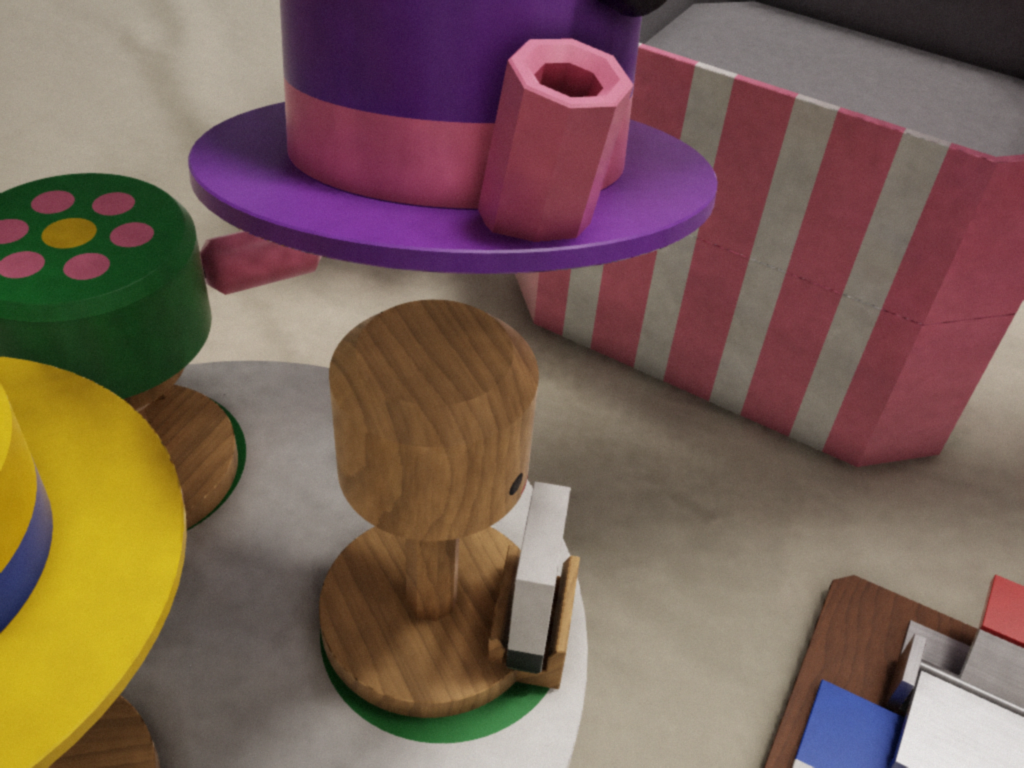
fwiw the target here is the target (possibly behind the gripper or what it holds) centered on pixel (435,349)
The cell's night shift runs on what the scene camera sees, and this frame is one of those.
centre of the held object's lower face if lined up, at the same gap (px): (437, 158)

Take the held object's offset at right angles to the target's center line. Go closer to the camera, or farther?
Farther.
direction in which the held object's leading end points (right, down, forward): [-0.06, 0.87, 0.49]
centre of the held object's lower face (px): (457, 172)
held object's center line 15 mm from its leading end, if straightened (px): (459, 78)
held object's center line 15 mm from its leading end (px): (460, 69)
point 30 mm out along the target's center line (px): (436, 208)

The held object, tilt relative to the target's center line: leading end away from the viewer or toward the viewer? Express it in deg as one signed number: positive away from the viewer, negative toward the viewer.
-14

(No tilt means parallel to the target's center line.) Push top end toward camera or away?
toward
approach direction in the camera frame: [-0.06, 0.72, 0.69]
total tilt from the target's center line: 15 degrees
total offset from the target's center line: 5 mm
